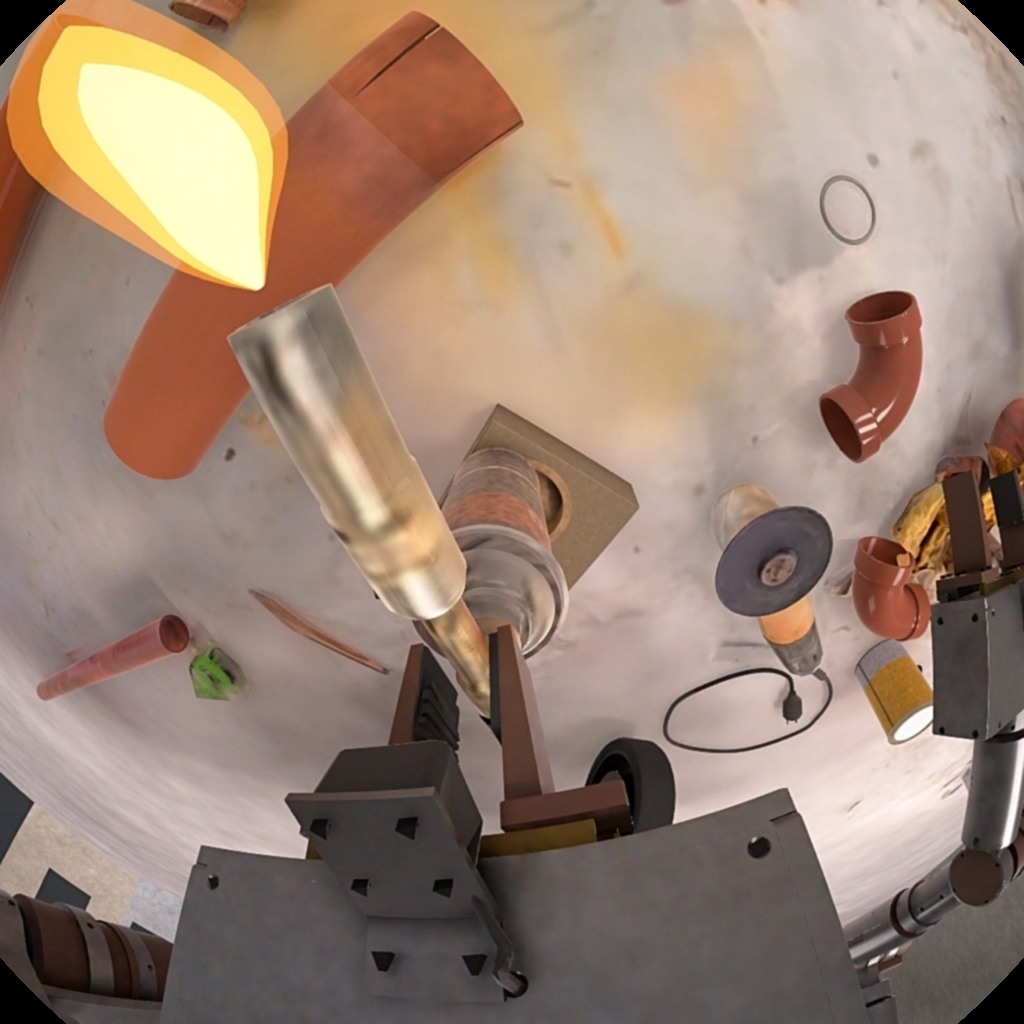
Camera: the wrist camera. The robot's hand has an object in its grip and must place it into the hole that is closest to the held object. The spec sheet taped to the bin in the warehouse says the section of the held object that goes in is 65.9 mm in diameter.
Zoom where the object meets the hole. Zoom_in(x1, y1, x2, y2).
zoom_in(210, 390, 650, 830)
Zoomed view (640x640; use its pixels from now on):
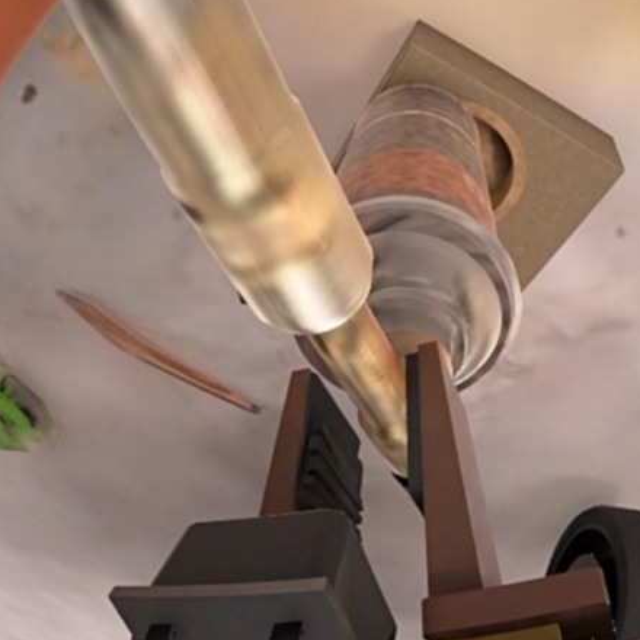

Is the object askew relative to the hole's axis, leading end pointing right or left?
left

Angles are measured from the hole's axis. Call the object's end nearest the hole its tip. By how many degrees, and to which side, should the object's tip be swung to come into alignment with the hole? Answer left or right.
2 degrees, right

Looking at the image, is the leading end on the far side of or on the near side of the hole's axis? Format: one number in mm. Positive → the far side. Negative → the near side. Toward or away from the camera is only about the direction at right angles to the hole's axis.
-15.0

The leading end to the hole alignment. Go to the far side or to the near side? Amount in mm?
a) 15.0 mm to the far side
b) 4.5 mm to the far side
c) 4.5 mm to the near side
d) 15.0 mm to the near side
a

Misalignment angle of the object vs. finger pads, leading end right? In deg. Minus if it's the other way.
-1

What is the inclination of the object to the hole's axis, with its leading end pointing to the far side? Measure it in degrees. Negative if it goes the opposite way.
10

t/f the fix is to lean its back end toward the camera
false

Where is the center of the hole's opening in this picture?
(448, 170)

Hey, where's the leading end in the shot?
(416, 145)

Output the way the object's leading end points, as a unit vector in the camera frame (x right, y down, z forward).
[0.00, -0.33, 0.94]

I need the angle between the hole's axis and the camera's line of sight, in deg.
29

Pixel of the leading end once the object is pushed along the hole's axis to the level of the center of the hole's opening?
(417, 140)

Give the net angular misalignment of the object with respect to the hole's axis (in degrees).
10
